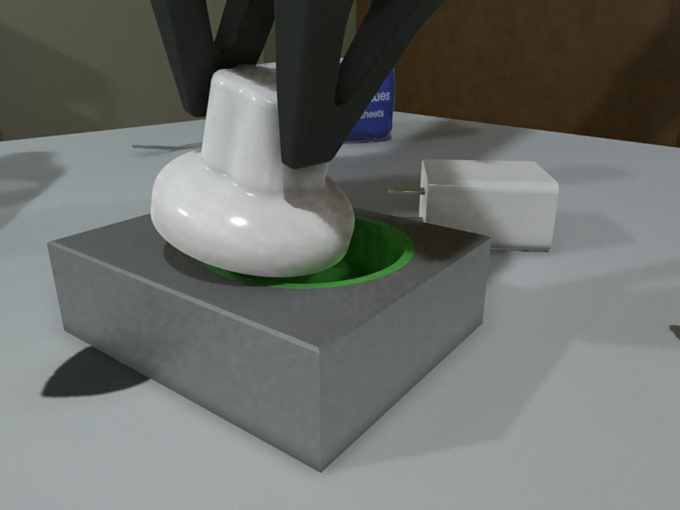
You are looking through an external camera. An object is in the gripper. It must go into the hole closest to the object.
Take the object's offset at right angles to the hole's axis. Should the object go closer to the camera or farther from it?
Farther

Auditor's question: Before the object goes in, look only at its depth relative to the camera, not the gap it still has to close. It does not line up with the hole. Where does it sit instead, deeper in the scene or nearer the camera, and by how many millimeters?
Nearer the camera, 3.2 mm

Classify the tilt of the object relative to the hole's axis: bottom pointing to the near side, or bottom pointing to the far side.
Far side

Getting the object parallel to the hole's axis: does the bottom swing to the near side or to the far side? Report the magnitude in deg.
10 degrees to the near side

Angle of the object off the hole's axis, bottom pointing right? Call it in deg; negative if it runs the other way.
-13

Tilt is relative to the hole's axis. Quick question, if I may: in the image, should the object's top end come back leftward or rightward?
It should come back 13° leftward.

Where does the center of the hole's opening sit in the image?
(307, 243)

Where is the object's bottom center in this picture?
(253, 223)

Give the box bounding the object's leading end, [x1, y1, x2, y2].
[150, 180, 347, 279]

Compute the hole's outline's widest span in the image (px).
196

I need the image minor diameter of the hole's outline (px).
68

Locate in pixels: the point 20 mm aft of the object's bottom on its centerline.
(267, 150)

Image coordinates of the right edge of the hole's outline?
(402, 240)

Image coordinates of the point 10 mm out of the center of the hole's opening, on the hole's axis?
(306, 207)

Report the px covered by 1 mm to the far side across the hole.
1.3

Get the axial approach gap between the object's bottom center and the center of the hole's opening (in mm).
7.3

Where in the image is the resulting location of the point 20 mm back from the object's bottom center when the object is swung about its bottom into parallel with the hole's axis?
(248, 144)

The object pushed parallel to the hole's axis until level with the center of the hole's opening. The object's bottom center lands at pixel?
(254, 250)
